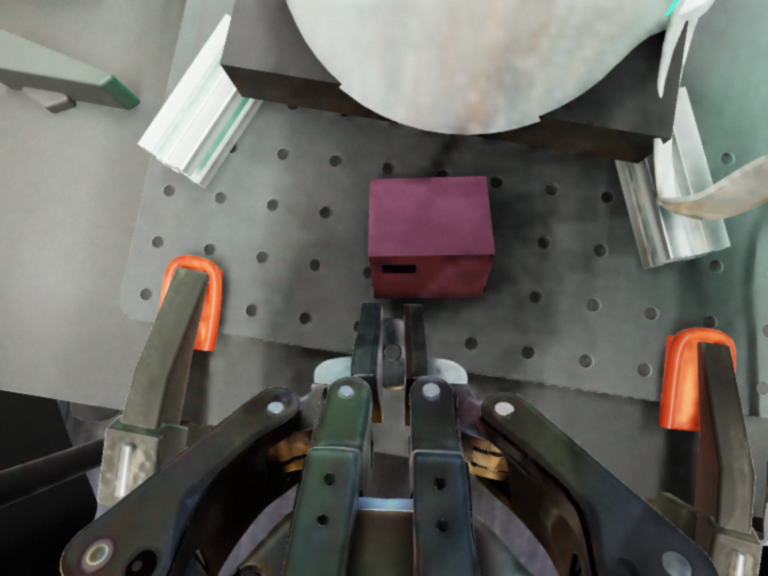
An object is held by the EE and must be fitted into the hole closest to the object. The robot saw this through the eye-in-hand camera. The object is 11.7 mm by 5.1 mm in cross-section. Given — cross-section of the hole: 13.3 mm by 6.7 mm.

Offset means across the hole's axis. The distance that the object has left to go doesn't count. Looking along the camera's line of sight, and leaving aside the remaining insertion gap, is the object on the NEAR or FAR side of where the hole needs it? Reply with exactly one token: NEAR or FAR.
FAR
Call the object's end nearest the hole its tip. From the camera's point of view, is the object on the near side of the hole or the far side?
The far side.
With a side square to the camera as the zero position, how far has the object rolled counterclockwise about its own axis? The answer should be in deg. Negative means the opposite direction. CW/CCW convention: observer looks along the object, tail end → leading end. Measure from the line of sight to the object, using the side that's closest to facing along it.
1
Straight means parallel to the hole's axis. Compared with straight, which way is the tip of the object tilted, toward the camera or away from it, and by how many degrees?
Toward the camera, 8°
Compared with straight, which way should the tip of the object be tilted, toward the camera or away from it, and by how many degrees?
Away from the camera, 8°
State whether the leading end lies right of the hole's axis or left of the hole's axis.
Left
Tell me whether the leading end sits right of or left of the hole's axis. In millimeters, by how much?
Left, 2.7 mm
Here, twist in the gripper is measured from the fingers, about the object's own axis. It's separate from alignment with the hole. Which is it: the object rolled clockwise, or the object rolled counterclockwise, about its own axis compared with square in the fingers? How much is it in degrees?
0 degrees
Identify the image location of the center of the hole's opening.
(398, 269)
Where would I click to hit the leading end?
(392, 319)
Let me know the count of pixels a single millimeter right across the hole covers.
2.6
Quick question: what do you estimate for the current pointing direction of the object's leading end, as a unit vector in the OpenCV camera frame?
[0.00, -0.94, 0.33]
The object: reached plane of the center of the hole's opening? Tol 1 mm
No
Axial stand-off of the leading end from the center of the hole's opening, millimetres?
19.7 mm
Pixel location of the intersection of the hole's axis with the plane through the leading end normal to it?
(399, 315)
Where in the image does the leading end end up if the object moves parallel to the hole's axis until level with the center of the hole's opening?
(392, 273)
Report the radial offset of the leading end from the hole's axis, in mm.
4.1 mm
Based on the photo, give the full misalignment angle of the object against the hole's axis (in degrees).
8 degrees
